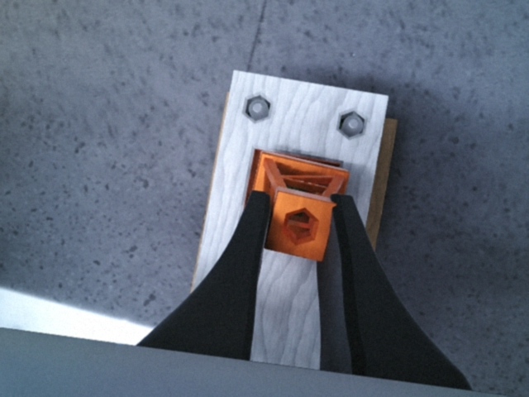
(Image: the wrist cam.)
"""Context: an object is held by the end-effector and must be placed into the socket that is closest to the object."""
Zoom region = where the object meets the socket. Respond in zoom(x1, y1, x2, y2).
zoom(190, 70, 390, 270)
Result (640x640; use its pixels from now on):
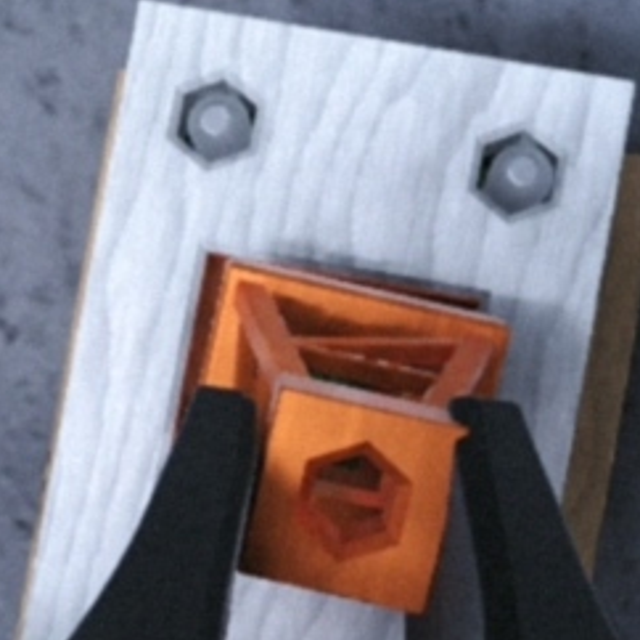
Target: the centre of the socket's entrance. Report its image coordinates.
(317, 411)
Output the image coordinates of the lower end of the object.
(332, 421)
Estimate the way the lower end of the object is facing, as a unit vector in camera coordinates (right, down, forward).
[0.01, -0.16, 0.99]
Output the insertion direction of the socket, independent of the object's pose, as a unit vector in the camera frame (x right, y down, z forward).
[0.06, 0.04, 1.00]
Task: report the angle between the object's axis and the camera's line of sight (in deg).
10
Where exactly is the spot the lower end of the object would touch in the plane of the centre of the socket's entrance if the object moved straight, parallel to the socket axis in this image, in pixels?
(333, 423)
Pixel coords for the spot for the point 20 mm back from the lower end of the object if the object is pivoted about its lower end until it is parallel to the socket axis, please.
(330, 414)
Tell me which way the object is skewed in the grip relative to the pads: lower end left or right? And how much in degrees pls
0 deg
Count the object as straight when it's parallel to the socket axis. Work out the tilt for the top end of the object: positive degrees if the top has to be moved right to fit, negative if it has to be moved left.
-3°
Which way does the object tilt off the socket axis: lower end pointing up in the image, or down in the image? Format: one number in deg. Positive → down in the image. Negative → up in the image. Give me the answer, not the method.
-12
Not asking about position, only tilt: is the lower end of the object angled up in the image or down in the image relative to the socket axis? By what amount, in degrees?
12 deg up
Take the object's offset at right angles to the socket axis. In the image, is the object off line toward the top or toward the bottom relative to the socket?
Toward the bottom
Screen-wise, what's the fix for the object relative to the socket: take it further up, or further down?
Take it further up on the screen.
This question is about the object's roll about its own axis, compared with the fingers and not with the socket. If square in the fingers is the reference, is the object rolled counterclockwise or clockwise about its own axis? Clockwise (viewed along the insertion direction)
clockwise
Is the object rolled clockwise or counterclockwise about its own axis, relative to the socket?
clockwise
